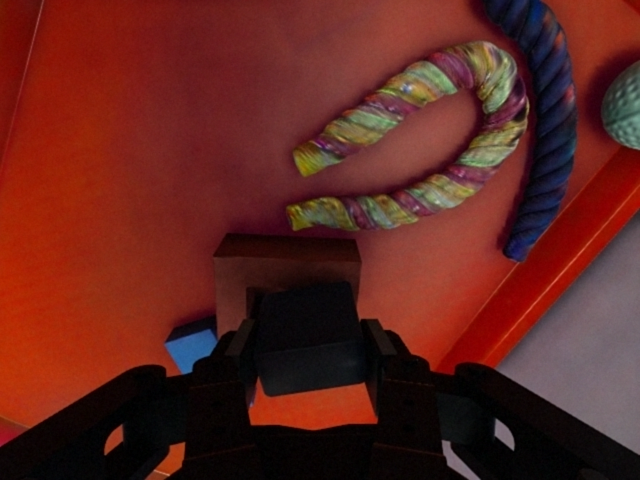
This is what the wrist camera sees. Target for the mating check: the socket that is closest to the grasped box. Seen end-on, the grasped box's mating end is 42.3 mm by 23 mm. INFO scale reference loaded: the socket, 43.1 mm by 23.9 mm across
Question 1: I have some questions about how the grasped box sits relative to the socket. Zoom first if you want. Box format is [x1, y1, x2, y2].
[210, 230, 420, 440]
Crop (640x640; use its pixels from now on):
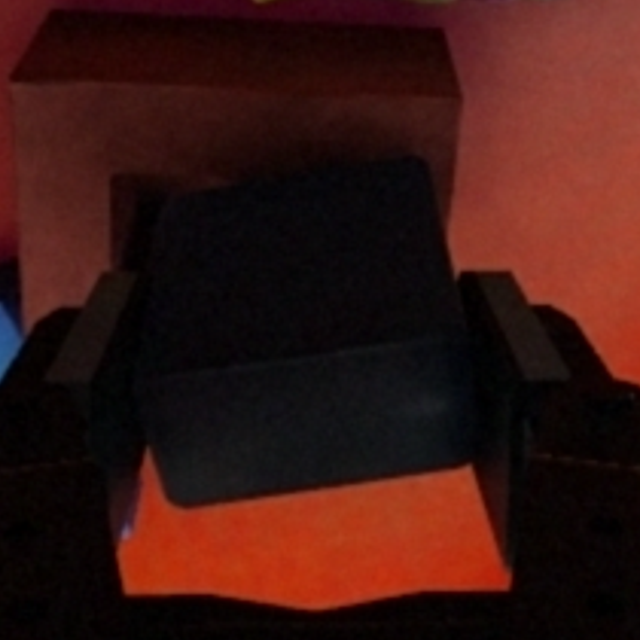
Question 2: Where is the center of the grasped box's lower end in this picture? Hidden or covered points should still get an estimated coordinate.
(306, 231)
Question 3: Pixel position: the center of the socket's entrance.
(243, 243)
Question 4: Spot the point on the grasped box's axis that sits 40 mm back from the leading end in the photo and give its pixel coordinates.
(308, 410)
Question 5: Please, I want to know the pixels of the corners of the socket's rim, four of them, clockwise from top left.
(108, 172), (381, 184), (370, 308), (111, 298)
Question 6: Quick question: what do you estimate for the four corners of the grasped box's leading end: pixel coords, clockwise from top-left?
(165, 192), (421, 149), (441, 269), (198, 309)
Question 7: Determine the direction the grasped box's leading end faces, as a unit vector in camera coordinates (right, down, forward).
[-0.03, -0.39, 0.92]
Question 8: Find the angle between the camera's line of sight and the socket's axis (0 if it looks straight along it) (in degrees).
33°
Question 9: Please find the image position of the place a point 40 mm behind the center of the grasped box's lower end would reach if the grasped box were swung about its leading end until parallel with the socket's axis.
(303, 406)
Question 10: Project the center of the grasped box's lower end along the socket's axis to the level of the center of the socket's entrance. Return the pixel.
(306, 223)
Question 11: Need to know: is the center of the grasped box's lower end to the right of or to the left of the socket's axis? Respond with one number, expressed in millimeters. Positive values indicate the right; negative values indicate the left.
+10.0
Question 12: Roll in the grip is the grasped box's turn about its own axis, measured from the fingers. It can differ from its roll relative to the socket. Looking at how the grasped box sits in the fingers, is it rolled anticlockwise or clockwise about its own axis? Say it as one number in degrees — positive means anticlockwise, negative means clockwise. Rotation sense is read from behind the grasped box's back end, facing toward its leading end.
+11
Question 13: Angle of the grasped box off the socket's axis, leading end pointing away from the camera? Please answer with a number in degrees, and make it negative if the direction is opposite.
-1
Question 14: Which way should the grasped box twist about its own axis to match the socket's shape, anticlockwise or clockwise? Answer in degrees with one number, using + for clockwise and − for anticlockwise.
+13
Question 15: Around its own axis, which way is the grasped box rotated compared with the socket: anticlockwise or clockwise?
Anticlockwise
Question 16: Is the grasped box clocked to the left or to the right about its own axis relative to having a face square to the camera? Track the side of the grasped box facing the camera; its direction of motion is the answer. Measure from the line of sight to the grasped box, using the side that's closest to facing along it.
Left
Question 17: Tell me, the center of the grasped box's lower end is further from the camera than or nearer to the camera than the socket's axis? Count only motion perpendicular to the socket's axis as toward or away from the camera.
Nearer
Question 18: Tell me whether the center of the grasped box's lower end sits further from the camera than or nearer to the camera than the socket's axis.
Nearer
